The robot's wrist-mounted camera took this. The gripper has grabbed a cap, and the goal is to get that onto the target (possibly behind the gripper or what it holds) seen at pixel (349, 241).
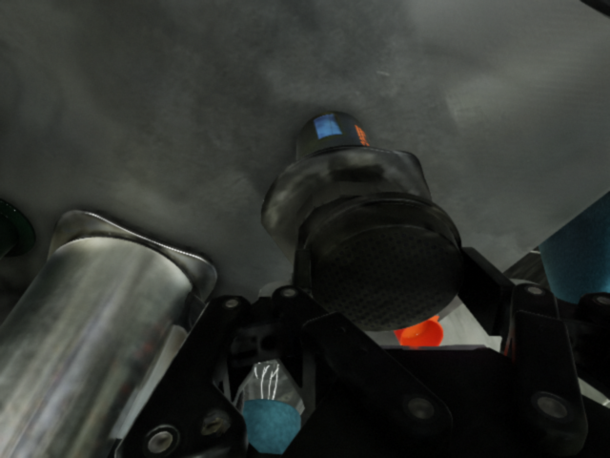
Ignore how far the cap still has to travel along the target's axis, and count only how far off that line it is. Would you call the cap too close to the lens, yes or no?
Yes

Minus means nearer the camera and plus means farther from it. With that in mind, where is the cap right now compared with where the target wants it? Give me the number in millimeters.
-11.3 mm

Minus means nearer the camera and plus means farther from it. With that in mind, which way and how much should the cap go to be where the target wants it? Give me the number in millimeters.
+11.3 mm

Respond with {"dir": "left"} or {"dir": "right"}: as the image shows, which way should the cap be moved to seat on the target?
{"dir": "left"}

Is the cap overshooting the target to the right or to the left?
right

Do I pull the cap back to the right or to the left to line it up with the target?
left
